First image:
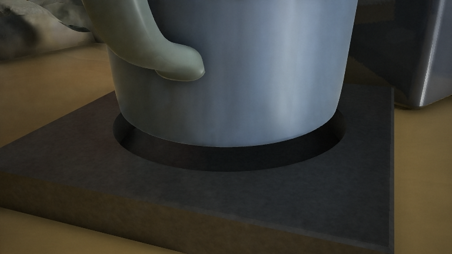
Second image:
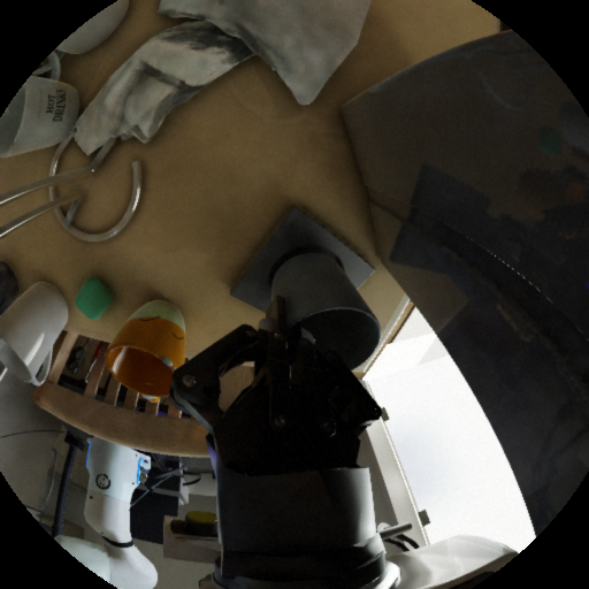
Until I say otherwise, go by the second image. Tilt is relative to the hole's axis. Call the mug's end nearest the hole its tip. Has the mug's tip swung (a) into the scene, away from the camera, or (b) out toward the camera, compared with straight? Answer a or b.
b
